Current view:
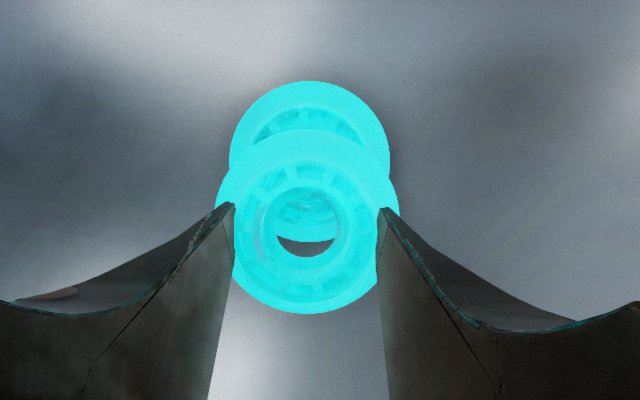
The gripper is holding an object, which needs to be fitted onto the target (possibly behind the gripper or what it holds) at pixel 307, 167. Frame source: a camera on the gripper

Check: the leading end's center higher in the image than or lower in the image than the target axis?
Lower
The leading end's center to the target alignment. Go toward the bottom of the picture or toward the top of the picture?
Up
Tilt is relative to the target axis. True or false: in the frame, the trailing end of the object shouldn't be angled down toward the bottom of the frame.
False
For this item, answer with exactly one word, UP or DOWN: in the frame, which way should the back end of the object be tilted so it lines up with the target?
DOWN
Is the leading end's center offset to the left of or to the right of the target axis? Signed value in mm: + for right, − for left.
-0.3
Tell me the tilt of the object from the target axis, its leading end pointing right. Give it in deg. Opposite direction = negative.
-0.3
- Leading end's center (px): [306, 222]
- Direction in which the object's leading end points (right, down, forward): [0.00, -0.08, 1.00]
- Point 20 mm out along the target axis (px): [306, 171]
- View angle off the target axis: 3.8 degrees
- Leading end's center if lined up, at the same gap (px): [307, 167]
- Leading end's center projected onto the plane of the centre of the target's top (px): [307, 220]
